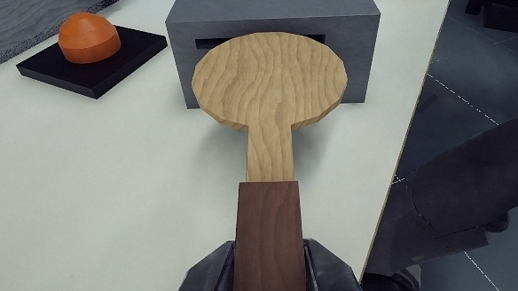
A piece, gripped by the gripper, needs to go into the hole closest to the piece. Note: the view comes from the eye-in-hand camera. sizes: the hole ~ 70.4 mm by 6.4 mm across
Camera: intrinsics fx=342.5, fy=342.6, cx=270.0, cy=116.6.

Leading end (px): (268, 35)
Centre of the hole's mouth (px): (260, 41)
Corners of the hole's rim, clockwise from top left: (194, 39), (325, 34), (324, 44), (196, 49)
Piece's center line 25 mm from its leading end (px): (269, 63)
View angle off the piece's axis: 31°
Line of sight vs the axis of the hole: 29°
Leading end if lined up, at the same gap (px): (260, 45)
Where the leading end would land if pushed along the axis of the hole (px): (268, 31)
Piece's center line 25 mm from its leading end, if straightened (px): (269, 61)
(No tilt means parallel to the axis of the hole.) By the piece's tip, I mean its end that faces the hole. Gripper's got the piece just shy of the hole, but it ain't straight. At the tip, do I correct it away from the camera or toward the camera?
Away
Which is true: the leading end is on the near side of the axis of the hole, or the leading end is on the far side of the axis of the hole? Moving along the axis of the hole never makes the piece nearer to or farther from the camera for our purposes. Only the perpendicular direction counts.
Near side
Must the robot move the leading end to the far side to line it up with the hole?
Yes
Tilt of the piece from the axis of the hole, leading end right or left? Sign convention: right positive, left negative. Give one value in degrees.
0
